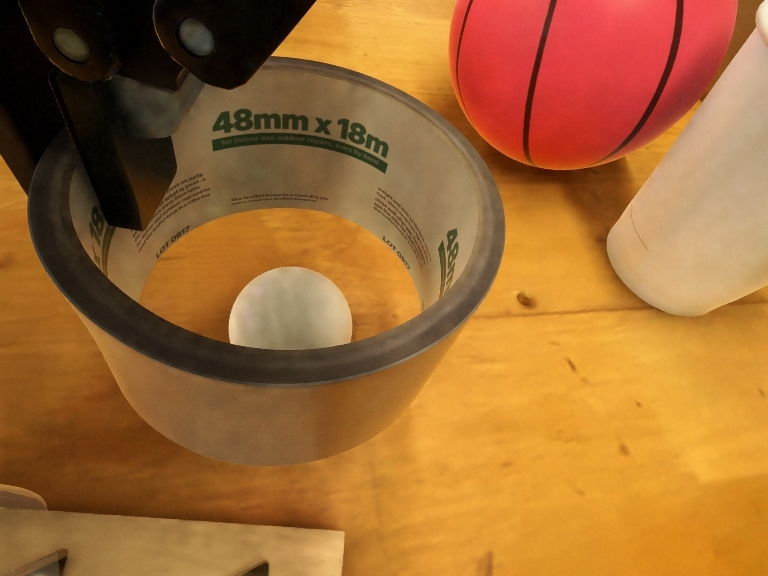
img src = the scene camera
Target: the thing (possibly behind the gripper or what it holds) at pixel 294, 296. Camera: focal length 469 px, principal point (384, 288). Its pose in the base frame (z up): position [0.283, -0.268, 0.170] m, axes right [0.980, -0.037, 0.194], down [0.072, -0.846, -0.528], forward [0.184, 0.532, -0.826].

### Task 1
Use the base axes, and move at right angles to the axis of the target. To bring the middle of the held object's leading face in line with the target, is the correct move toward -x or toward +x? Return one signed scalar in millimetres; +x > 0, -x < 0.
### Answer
+1.2
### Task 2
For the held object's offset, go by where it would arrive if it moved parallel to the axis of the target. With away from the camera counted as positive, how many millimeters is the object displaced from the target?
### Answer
-5.1 mm
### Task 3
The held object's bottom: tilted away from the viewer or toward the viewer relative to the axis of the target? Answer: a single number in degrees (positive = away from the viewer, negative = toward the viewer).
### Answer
-2
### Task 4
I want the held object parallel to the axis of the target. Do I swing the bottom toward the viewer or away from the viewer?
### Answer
Away
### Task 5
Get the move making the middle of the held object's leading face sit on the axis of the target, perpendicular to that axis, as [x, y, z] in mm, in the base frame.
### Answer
[1.2, 5.1, 0.0]
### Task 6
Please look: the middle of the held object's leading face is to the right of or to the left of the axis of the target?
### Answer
Left
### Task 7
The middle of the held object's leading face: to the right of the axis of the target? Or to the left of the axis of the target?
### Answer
Left
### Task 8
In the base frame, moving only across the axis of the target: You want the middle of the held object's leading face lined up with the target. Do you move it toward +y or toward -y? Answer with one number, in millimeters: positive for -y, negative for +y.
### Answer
-5.1
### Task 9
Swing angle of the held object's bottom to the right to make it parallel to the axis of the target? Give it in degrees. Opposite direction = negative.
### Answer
+1
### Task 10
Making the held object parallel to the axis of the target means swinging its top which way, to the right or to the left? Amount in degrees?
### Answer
Left, 1 degree
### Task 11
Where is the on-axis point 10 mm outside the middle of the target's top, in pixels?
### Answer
(295, 278)
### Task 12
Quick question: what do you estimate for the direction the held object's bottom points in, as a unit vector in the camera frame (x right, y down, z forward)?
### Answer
[-0.20, 0.56, 0.80]
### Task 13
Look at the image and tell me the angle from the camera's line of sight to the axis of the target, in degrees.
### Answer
31 degrees
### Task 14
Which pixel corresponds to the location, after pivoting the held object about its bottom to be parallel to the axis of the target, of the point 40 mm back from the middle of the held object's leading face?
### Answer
(294, 215)
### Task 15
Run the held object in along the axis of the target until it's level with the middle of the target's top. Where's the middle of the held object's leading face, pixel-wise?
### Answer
(288, 311)
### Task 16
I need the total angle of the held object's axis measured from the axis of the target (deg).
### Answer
2 degrees
